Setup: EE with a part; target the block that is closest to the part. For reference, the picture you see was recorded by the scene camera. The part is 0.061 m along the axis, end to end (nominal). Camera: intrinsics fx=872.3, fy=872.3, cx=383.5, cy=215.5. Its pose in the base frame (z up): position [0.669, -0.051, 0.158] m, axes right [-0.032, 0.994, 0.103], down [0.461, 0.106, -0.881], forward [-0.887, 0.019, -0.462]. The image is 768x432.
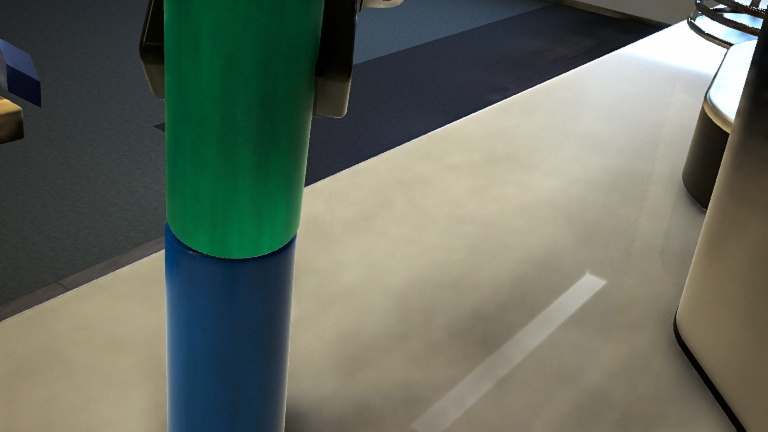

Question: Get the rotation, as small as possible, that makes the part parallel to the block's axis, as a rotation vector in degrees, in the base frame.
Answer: [3, -10, 0]
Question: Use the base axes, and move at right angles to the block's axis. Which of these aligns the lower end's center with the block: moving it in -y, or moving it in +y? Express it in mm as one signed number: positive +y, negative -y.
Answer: -0.6
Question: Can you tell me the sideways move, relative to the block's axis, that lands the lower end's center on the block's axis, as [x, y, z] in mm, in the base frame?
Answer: [-0.4, -0.6, 0.0]
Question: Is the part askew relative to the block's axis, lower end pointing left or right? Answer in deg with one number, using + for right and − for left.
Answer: -1
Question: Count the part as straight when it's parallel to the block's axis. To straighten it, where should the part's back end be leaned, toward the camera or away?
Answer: It should be leaned away from the camera.
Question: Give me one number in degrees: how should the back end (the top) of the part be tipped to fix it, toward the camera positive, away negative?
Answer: -11°
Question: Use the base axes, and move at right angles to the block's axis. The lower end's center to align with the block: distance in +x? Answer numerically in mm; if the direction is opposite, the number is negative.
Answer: -0.4
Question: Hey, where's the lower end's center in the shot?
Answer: (234, 216)
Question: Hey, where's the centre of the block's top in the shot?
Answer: (231, 226)
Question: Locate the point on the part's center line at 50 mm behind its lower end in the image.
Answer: (244, 11)
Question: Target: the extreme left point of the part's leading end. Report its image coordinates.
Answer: (166, 213)
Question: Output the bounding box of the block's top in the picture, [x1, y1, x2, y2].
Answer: [164, 196, 297, 260]
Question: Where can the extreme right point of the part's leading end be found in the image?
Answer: (300, 218)
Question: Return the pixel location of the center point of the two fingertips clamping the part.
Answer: (241, 88)
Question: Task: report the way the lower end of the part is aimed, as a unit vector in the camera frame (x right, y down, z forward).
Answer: [-0.14, 0.78, 0.61]
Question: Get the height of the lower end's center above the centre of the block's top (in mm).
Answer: 2.8 mm
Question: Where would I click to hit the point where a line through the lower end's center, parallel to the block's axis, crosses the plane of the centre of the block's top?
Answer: (233, 227)
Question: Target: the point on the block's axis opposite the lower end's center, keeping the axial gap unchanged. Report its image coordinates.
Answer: (232, 215)
